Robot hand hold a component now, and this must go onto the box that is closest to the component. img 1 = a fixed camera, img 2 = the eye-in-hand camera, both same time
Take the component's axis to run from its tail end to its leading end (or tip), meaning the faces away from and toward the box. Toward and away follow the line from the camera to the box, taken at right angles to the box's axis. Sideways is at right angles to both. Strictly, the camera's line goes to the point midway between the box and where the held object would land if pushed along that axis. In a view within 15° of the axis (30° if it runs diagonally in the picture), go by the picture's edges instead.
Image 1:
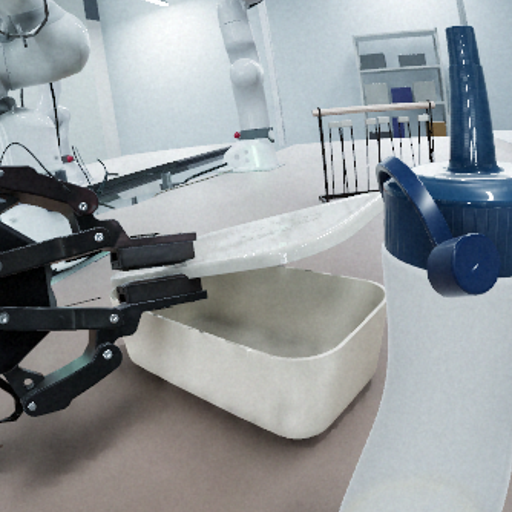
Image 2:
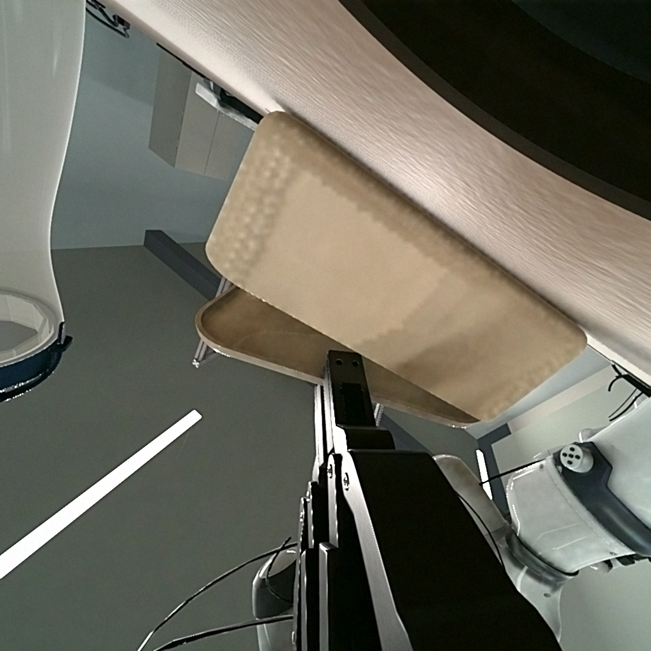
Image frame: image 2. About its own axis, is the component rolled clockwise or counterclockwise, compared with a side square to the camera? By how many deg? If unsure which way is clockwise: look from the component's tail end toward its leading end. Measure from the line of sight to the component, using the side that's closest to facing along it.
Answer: 8 degrees clockwise

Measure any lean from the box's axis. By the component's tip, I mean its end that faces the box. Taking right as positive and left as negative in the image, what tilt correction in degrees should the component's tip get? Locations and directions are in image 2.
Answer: 15°

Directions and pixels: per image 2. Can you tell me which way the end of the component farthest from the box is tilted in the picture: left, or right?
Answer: Right

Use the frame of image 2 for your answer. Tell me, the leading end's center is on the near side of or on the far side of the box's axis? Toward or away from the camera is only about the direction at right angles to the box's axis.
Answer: Far side

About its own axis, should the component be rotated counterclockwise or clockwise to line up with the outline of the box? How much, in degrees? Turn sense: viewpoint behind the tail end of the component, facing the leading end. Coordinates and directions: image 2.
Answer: 3 degrees clockwise
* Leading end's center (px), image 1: x=239, y=247
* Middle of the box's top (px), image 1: x=237, y=291
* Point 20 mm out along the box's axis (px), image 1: x=234, y=264
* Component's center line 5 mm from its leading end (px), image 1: x=237, y=240
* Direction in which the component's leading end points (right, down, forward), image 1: [0.34, 0.94, 0.06]
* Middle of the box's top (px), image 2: x=366, y=307
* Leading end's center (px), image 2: x=346, y=330
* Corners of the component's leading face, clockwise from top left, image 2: x=169, y=330, x=255, y=269, x=443, y=330, x=506, y=437
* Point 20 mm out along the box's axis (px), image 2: x=350, y=327
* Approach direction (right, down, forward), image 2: [0.51, -0.70, -0.50]
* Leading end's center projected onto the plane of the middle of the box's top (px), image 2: x=369, y=302
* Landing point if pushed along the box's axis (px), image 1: x=243, y=286
